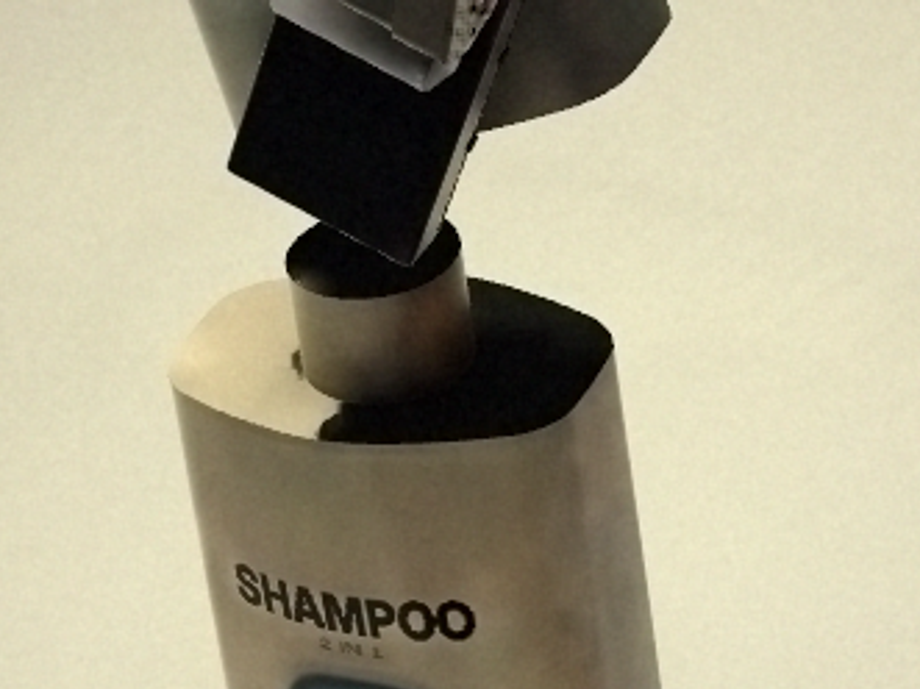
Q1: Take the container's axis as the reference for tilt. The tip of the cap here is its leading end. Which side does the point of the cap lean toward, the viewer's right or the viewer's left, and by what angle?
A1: The viewer's right, 10°

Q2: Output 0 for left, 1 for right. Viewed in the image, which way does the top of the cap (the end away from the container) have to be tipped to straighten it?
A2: 1

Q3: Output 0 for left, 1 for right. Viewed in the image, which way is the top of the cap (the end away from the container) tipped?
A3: 0

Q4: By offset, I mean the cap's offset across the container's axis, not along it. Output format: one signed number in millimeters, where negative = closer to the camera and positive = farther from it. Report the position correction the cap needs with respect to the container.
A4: -2.9

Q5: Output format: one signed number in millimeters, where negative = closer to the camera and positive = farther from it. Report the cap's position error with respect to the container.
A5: 2.9

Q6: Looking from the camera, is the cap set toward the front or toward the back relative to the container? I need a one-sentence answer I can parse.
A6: It is set toward the back.

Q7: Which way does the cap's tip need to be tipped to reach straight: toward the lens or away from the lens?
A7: Away from the lens, by 6°.

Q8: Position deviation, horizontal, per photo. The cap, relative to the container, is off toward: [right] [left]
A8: Right

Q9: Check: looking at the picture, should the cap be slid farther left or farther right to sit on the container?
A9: Farther left
